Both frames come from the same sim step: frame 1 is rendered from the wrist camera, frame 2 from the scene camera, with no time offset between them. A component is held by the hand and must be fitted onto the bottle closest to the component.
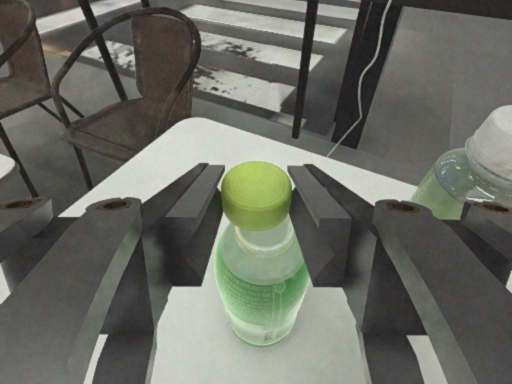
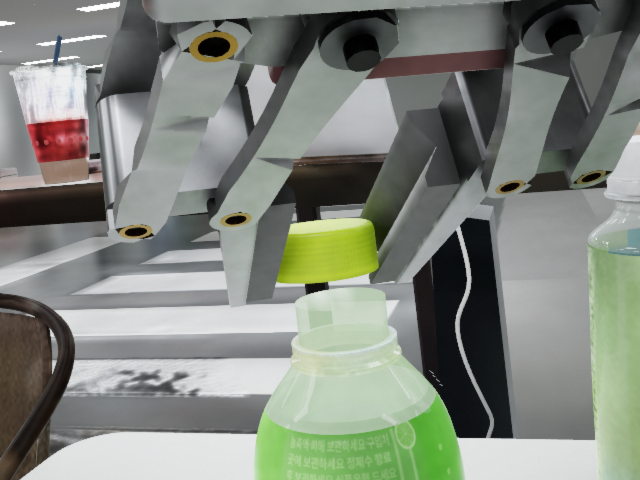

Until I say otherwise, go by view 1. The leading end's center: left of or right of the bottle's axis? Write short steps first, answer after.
Leading end at x=256, y=203, bottle at x=265, y=211
Gap along the axis ≈ 8.8 mm
Pushed straight on, it lands at x=256, y=214
Its miss has a component of 8.6 px left
Scale that way ≈ 2.09 px/mm
Offset = 8.6 / 2.09 = 4.1 mm
So: Left

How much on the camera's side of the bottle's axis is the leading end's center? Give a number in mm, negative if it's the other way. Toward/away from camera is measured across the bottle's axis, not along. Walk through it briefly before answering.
View 1: leading end at x=256, y=203, bottle at x=265, y=211
View 2: leading end at x=323, y=271, bottle at x=339, y=298
Let g be the gap along the axis, d the offset away from view 1's camera, and s the offset to the right in view 1
s ≈ -4.1 mm
In view 1 it looks 3.5 mm out along the axis: 0.6 g + 0.8 d + 0.02 s = 3.5
In view 2 it looks 7.8 mm out along the axis: 0.97 g + 0.24 d + 0.05 s = 7.8
Solving: g = 8.8 mm, d = -2.1 mm
So: 2.1

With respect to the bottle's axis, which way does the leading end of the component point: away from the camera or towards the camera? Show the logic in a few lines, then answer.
If it were straight, the component would be seen about 39° from end-on
It's seen about 40° from end-on
Its back end leans 40 - 39 = 1° away from the camera, so its leading end points towards the camera
So: Towards
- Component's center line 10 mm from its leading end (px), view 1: x=256, y=187
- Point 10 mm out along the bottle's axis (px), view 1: x=265, y=197
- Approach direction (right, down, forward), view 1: [0.00, 0.66, 0.75]
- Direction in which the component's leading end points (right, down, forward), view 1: [0.00, 0.68, 0.73]
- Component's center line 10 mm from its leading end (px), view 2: x=320, y=236
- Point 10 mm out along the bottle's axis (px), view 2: x=336, y=264
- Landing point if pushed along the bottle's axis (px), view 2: x=327, y=302

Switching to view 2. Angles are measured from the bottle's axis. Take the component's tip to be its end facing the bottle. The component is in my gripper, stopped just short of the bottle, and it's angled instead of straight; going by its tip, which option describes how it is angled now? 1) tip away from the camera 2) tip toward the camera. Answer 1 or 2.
2
